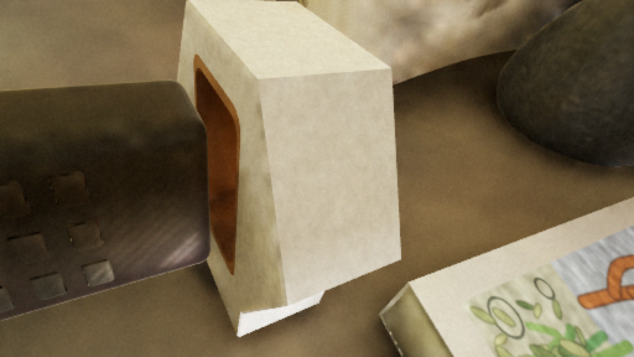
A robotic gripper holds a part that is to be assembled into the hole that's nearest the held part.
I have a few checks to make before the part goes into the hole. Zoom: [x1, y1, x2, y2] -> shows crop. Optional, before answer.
[0, 0, 350, 350]
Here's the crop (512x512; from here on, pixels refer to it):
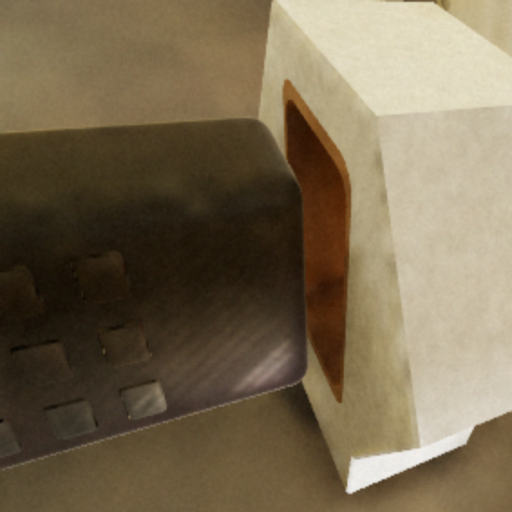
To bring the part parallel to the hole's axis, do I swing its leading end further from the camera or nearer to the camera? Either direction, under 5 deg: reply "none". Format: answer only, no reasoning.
none
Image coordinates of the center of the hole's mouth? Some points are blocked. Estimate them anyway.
[313, 253]
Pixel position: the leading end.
[291, 255]
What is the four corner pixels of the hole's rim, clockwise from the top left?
[285, 89], [347, 181], [339, 397], [293, 296]
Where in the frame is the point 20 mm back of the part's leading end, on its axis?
[171, 277]
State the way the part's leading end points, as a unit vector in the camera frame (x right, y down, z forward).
[0.87, -0.19, 0.46]
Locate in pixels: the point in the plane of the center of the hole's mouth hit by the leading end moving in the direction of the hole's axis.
[313, 251]
